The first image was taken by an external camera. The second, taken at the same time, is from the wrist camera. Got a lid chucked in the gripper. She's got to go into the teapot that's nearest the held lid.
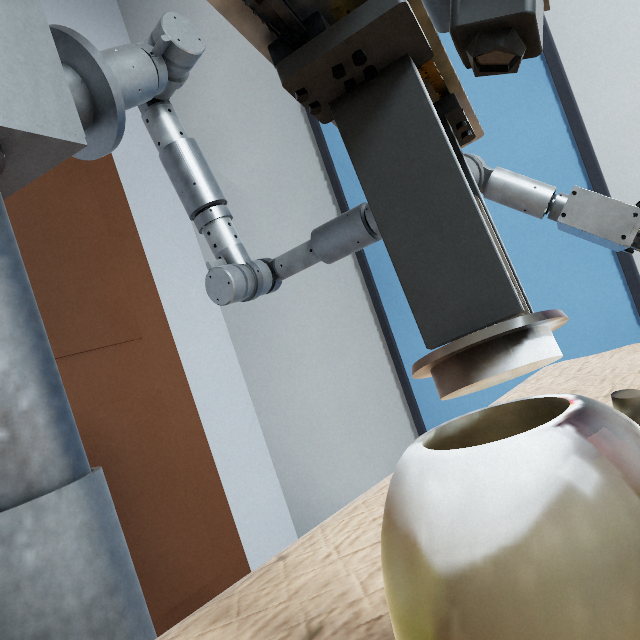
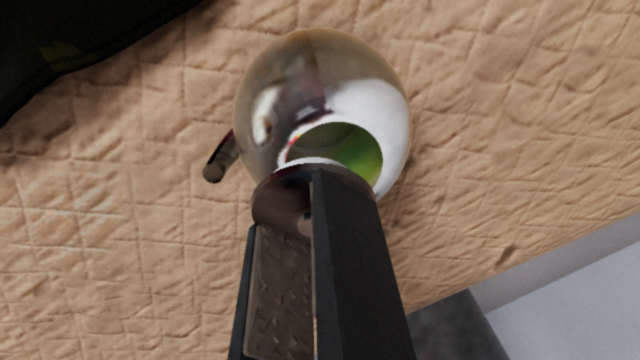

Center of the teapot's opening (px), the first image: (493, 422)
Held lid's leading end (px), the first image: (500, 378)
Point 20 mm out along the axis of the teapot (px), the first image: (468, 351)
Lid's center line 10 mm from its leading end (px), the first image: (486, 345)
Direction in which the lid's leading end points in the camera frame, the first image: [0.31, 0.91, -0.27]
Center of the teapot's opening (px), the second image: (334, 167)
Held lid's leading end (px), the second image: (312, 191)
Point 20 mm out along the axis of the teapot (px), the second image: (342, 196)
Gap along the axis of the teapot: 9.0 mm
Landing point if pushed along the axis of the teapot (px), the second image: (310, 179)
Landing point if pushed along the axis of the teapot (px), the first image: (511, 409)
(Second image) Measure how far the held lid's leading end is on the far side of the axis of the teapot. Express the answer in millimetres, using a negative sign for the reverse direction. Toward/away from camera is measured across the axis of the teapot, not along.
2.8
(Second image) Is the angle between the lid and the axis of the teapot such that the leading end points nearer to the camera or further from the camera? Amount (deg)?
Nearer, 12°
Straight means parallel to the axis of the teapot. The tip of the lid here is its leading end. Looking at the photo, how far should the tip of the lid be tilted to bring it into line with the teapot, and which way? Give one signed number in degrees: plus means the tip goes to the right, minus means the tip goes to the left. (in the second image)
-7°
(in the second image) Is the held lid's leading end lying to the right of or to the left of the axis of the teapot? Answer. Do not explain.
Left
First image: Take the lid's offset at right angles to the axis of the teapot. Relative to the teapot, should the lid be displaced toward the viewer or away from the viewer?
Toward the viewer
